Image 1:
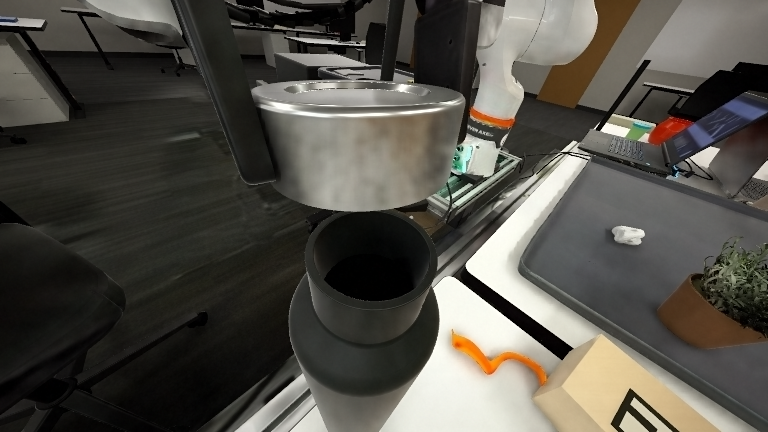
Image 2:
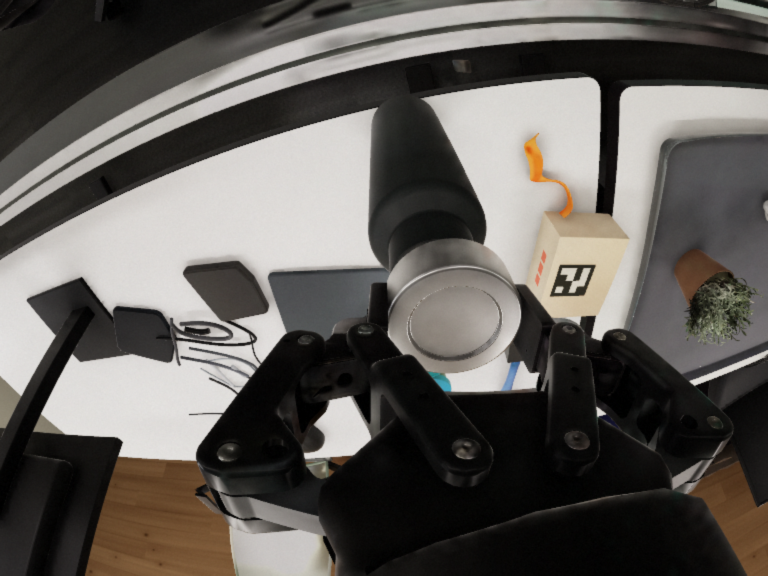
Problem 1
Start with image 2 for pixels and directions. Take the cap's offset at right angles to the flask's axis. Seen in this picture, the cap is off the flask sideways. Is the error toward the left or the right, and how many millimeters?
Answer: Toward the right, 3.9 mm
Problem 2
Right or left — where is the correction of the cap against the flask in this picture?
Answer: Left
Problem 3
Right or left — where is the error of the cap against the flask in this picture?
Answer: Right
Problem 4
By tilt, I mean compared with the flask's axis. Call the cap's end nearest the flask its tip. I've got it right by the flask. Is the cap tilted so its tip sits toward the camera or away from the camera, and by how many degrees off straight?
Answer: Tip away from the camera, 7°
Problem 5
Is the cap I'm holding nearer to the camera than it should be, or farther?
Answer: It's nearer than it should be.
